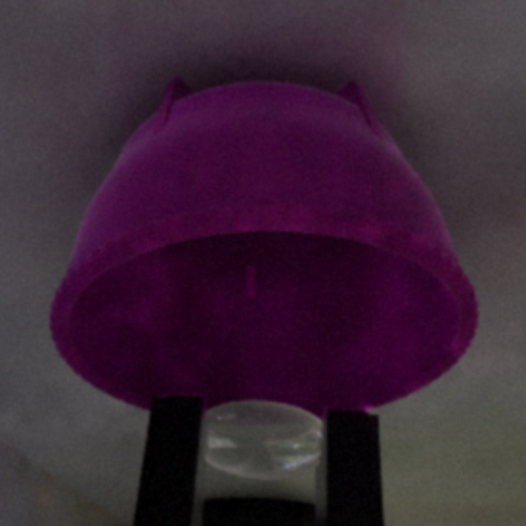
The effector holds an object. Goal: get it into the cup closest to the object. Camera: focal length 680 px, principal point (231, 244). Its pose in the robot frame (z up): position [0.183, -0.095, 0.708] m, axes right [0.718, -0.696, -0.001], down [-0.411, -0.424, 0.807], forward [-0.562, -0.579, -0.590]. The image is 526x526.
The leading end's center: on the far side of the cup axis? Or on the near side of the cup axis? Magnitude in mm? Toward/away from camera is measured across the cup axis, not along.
15.4 mm to the far side
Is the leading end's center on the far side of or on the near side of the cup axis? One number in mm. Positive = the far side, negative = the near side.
15.4
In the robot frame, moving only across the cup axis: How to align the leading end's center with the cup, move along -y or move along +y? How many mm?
11.3 mm +y
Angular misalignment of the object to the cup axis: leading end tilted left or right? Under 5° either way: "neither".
neither
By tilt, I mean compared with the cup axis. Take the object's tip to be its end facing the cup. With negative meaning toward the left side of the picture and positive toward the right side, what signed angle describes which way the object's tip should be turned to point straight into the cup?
-4°
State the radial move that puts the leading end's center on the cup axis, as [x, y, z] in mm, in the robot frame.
[10.5, 11.3, 0.0]
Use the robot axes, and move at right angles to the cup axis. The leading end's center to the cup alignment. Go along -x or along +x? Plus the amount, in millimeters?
10.5 mm +x
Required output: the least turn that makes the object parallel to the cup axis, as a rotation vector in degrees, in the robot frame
[3, 2, 0]
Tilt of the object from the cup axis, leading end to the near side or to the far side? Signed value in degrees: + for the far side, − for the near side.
1
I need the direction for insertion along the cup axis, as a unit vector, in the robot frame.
[0.00, 0.00, -1.00]
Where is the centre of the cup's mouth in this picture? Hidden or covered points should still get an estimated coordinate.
(262, 348)
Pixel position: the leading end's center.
(261, 423)
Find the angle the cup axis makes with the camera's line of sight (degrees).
63
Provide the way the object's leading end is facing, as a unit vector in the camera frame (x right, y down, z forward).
[0.07, -0.80, 0.60]
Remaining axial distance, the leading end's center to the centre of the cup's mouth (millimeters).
5.0 mm
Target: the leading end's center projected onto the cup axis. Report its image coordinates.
(263, 381)
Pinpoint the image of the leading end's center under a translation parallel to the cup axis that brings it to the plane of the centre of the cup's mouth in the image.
(260, 393)
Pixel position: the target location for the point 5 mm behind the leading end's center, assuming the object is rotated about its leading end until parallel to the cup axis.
(262, 455)
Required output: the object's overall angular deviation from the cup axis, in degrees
4
